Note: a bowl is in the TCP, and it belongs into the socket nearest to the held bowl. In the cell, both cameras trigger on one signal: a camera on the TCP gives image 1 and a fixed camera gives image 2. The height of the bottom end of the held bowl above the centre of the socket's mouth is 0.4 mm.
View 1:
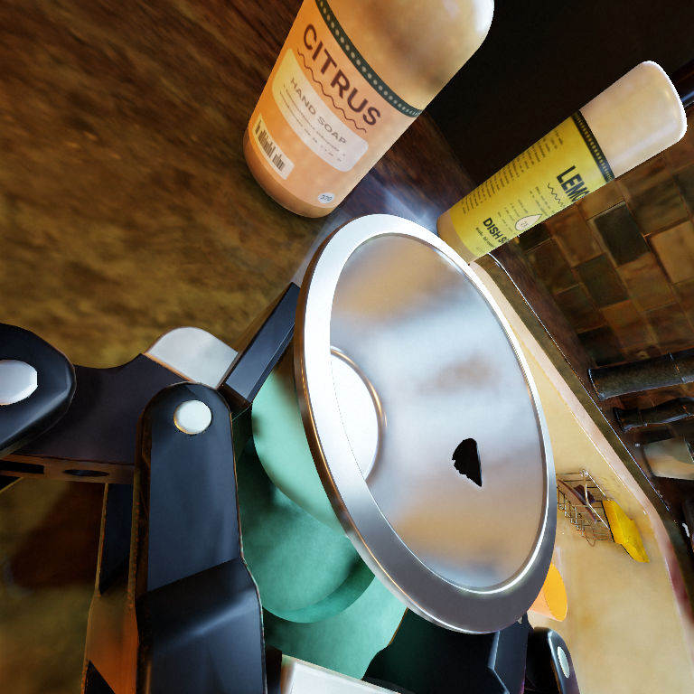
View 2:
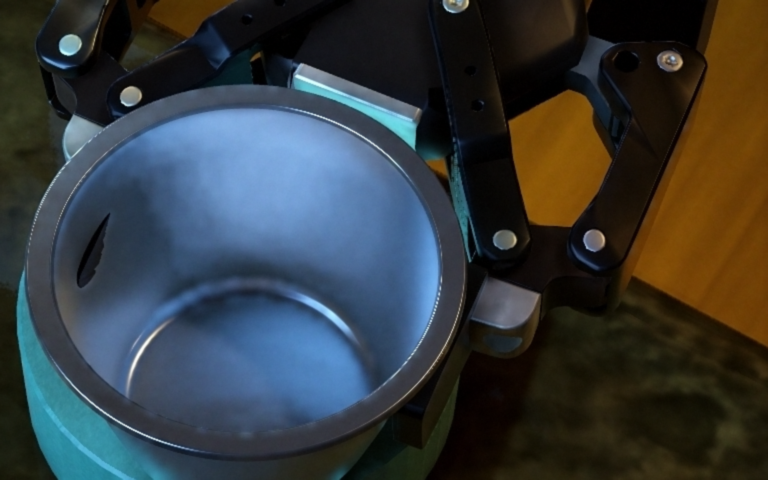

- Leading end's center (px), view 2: [247, 398]
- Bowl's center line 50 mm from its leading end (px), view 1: [438, 387]
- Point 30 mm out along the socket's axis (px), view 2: [243, 233]
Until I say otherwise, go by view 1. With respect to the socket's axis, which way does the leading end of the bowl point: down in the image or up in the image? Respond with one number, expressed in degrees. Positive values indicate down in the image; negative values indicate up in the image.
0
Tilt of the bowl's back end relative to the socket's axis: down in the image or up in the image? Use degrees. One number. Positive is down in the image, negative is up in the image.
0
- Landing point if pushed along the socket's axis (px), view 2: [247, 398]
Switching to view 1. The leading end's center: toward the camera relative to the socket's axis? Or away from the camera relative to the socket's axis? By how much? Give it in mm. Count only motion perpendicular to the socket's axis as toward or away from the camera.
Away, 3 mm
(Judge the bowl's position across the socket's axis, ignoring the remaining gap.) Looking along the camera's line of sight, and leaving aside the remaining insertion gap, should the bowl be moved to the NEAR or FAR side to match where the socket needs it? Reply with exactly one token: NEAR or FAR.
NEAR
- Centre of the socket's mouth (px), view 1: [327, 493]
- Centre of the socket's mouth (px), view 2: [243, 304]
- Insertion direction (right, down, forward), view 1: [-0.62, 0.33, 0.71]
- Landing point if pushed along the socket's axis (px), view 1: [325, 419]
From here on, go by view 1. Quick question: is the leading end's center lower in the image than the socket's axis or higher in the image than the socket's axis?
Higher
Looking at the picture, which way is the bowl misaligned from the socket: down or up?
Up
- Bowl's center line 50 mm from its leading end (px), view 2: [247, 280]
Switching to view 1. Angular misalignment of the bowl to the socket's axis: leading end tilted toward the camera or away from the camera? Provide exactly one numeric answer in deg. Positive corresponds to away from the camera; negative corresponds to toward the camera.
0
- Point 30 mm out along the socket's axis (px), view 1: [390, 494]
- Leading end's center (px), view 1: [326, 419]
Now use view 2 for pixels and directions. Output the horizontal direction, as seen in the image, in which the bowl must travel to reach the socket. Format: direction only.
left
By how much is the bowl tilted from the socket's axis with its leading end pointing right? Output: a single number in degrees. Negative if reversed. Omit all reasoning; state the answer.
0
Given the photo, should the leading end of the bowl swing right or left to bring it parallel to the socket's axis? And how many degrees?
0°
